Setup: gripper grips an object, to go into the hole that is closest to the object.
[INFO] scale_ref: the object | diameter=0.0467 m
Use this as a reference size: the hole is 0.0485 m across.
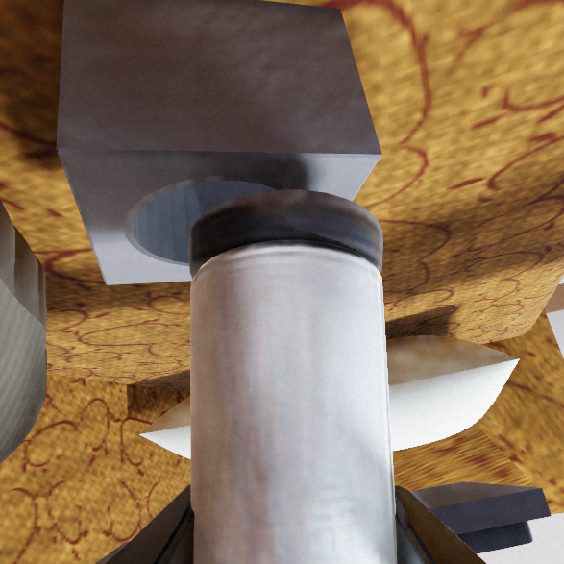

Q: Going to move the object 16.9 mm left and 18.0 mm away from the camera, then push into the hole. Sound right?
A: Not yet. Tilt the object's back end 7° right and 5° away from the camera, pivoting on its leading end. Then make that move, and push it straight in.
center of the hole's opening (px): [219, 229]
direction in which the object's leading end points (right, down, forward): [-0.02, -0.89, 0.46]
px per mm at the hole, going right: 3.4
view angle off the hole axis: 61°
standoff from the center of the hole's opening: 17.8 mm
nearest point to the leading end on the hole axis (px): [224, 284]
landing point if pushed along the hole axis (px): [275, 187]
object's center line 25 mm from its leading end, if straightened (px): [302, 348]
